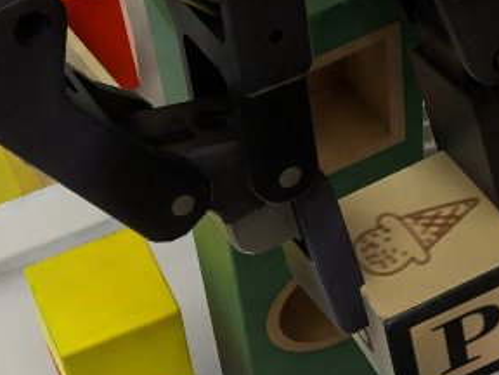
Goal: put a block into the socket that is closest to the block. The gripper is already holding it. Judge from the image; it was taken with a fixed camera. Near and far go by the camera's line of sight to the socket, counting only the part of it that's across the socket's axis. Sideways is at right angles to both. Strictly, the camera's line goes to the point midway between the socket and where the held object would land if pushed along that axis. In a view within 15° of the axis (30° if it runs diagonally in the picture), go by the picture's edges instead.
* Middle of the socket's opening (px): (319, 119)
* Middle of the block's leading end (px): (387, 227)
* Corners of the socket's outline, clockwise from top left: (242, 101), (386, 37), (391, 136), (256, 197)
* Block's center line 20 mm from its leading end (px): (437, 297)
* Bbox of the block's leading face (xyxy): [306, 145, 462, 305]
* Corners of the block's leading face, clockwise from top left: (306, 211), (448, 145), (462, 242), (329, 305)
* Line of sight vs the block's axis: 51.7°
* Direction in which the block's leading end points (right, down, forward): [-0.33, -0.63, 0.70]
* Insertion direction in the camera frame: [-0.38, -0.68, 0.62]
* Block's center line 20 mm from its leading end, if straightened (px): (440, 302)
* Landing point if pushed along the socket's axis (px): (317, 130)

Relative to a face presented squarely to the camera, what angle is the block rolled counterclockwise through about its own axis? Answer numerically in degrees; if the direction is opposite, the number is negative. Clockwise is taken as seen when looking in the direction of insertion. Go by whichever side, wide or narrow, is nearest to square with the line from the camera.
-15.9

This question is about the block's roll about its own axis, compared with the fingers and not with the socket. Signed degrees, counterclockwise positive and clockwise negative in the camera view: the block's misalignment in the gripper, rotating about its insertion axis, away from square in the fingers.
-2.1°

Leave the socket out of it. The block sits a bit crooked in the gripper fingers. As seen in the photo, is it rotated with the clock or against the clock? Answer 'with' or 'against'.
with

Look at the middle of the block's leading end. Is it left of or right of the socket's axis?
Left

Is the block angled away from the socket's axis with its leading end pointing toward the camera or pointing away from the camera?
Away

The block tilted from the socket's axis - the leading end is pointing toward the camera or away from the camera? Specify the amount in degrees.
6.1° away

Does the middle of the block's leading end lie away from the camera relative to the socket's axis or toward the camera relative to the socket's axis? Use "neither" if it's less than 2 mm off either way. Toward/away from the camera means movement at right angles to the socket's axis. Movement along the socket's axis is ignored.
Away

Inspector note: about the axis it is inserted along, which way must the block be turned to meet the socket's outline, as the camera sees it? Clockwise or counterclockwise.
clockwise

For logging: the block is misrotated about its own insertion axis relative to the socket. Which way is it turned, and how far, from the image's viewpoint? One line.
counterclockwise 2.8 degrees
